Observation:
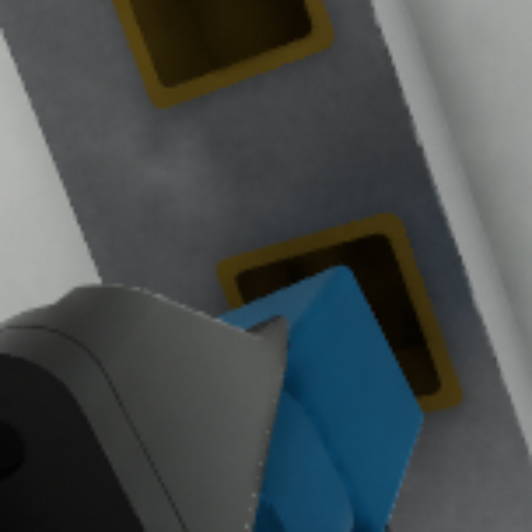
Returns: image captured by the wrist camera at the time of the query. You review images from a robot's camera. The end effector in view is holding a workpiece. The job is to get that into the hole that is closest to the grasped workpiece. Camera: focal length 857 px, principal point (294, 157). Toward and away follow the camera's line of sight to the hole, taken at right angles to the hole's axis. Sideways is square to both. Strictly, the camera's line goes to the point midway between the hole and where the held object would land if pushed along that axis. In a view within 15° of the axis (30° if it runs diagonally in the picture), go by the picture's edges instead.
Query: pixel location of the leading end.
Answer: (311, 371)

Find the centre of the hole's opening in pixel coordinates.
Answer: (335, 331)

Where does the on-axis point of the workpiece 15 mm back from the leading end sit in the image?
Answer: (287, 408)

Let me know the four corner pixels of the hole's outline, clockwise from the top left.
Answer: (232, 273), (386, 230), (444, 392), (289, 424)

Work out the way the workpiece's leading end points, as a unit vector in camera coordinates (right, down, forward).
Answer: [0.29, -0.19, 0.94]

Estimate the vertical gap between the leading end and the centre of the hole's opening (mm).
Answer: 14.0

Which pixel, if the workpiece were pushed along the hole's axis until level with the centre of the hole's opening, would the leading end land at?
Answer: (329, 340)

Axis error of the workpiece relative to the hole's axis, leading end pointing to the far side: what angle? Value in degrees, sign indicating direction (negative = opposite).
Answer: 1

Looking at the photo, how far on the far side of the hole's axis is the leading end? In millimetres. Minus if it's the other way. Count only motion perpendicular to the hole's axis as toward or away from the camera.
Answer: 2.5

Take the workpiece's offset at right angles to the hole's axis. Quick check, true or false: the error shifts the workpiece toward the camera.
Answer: False

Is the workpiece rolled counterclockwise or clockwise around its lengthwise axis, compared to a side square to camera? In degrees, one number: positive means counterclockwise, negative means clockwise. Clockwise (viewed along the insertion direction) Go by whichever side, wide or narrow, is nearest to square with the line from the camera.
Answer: -32

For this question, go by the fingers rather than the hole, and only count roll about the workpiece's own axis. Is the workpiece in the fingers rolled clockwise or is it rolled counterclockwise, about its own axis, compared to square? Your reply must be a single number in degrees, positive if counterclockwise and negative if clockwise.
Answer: 1

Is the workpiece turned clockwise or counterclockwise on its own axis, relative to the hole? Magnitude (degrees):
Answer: 7 degrees counterclockwise

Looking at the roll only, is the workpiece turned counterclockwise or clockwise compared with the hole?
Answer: Counterclockwise

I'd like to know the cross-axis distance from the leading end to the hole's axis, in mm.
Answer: 2.5

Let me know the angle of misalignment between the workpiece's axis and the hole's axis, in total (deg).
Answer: 1
